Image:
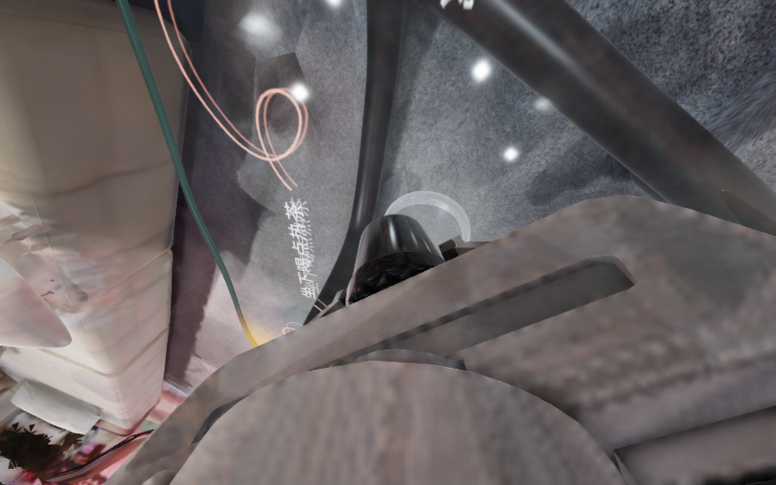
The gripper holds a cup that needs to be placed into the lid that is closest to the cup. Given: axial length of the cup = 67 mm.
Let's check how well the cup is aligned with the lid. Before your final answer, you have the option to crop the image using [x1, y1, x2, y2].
[280, 100, 500, 320]
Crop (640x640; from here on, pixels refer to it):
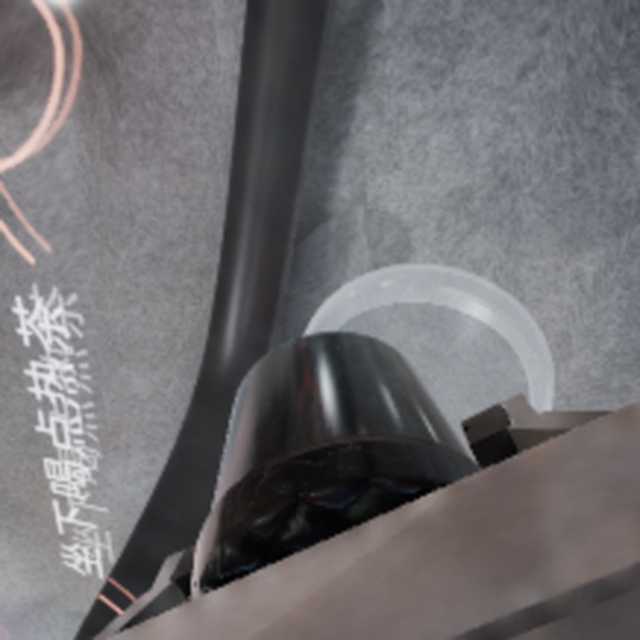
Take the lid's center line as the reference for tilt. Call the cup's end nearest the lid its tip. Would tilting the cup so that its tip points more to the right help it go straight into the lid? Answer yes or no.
yes
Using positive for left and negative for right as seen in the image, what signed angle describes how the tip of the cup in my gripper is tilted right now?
18°
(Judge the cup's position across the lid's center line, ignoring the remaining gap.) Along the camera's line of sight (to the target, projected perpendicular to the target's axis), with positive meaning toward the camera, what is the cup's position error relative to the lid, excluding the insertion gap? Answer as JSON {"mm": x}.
{"mm": -5.0}
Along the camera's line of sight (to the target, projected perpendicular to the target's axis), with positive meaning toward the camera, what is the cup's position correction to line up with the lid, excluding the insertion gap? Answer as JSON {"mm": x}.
{"mm": 5.0}
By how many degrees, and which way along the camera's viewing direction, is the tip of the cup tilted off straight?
6° away from the camera
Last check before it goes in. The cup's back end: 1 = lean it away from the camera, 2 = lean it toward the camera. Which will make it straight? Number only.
1
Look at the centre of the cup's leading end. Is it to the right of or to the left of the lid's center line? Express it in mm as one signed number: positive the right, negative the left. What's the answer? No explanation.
-21.1
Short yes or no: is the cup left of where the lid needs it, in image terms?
Yes
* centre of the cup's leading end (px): [329, 414]
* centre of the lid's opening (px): [416, 404]
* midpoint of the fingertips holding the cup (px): [352, 502]
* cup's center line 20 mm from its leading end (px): [338, 460]
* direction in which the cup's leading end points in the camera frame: [-0.08, -0.55, 0.83]
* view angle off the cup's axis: 34°
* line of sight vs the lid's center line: 35°
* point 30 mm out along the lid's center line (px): [400, 475]
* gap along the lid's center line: 8.8 mm
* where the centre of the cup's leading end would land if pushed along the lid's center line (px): [336, 396]
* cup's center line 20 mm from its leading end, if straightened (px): [311, 461]
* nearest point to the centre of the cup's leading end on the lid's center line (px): [412, 423]
